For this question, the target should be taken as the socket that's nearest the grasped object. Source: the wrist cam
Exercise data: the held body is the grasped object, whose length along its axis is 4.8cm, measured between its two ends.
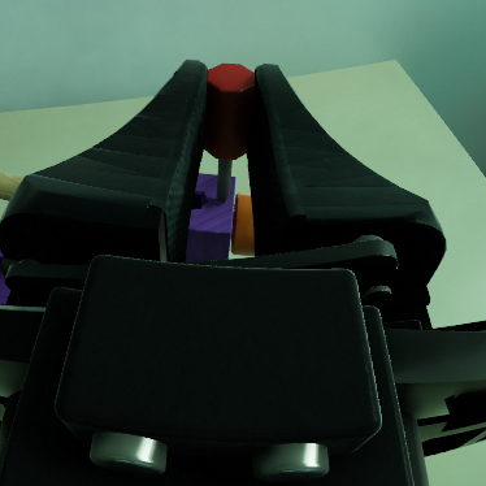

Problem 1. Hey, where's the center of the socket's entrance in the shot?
[195, 199]
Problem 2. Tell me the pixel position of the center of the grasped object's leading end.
[222, 201]
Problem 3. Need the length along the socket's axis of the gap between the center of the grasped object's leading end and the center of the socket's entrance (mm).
0.6 mm
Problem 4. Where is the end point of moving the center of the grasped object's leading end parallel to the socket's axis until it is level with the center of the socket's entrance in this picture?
[222, 202]
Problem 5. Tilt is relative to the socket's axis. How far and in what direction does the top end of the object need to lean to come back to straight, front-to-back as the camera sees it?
8° toward the camera
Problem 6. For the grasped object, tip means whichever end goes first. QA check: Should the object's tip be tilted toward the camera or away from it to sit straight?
The tip should be tilted 8° away from the camera.
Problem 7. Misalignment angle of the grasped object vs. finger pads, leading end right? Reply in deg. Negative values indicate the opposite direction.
0
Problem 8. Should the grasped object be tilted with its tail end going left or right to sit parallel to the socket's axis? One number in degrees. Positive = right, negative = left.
0
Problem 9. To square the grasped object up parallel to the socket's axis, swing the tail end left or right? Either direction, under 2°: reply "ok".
ok
